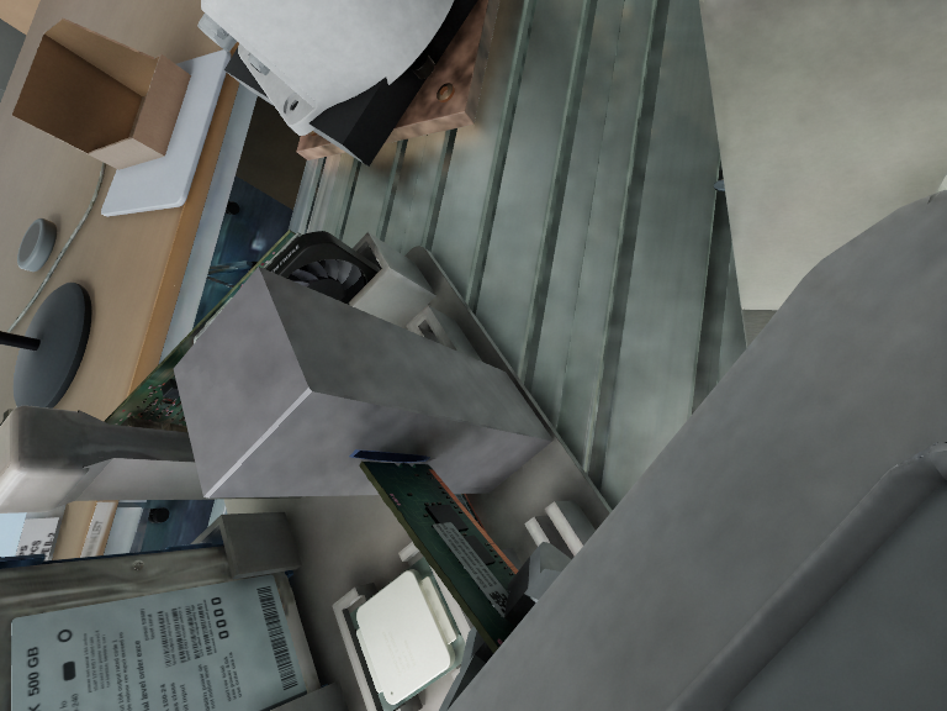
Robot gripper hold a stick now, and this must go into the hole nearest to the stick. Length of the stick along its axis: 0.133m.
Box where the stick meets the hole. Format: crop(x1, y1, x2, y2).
crop(260, 411, 560, 711)
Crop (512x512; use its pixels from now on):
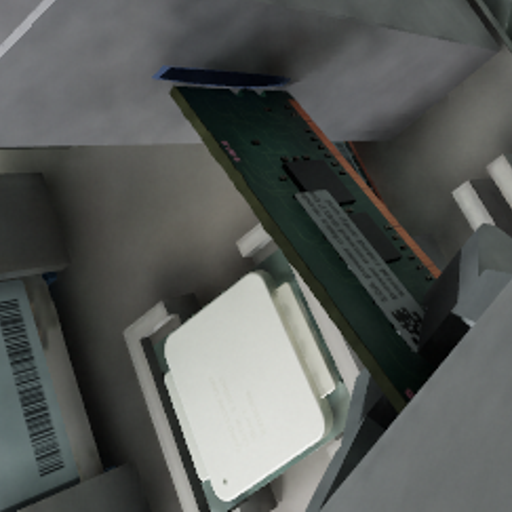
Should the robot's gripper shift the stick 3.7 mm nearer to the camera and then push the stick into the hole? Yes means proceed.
No. Tilt the stick's rear end 10 degrees to the left and 8 degrees further from the camera, pivoting on its leading end. Then make that move, and slide it straight in.
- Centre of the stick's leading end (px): (233, 91)
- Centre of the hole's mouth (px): (227, 79)
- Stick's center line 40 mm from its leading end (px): (372, 269)
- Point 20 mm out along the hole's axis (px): (275, 179)
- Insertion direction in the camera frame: [-0.48, -0.72, 0.50]
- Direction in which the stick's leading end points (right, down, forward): [-0.62, -0.55, 0.56]
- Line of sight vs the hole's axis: 66 degrees
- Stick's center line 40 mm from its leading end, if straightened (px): (337, 305)
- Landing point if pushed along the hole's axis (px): (231, 86)
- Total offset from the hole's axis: 3.7 mm
